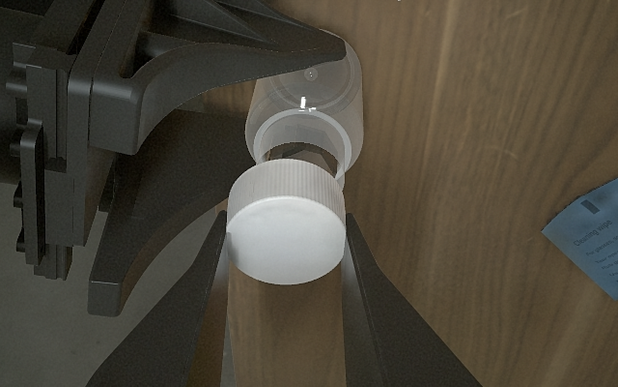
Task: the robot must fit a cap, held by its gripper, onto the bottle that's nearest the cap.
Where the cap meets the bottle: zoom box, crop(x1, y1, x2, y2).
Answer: crop(200, 100, 380, 280)
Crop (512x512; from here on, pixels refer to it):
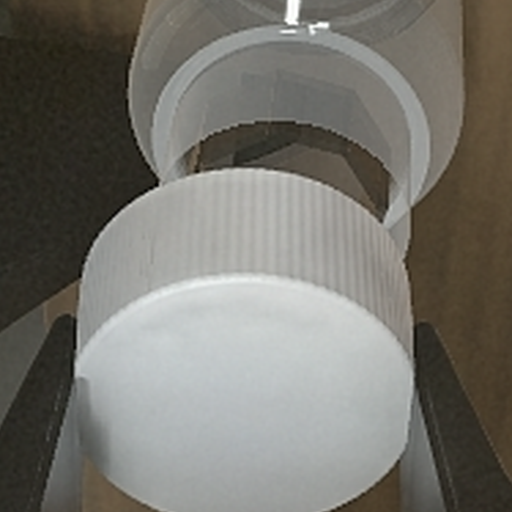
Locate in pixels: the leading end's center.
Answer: (245, 299)
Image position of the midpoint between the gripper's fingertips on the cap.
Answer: (254, 363)
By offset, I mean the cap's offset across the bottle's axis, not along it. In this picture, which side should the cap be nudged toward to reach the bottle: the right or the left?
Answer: It should be nudged toward the right.
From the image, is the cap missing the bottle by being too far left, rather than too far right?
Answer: Yes
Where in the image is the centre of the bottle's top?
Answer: (283, 214)
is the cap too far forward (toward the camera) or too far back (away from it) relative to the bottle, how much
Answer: too far forward, 5.1 mm
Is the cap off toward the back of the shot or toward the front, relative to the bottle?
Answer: Toward the front
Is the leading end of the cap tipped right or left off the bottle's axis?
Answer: Left
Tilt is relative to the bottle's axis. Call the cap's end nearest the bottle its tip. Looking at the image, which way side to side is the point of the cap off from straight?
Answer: Left
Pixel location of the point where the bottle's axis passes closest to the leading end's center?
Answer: (271, 336)
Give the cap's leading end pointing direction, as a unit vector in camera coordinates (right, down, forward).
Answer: [-0.02, -0.64, 0.77]
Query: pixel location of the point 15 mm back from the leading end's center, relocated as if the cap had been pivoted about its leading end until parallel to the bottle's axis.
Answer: (234, 391)
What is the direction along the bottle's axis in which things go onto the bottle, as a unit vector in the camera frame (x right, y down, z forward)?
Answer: [0.05, -0.64, 0.77]
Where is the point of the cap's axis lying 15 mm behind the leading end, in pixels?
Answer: (244, 392)
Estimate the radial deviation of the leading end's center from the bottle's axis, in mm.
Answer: 6.1 mm
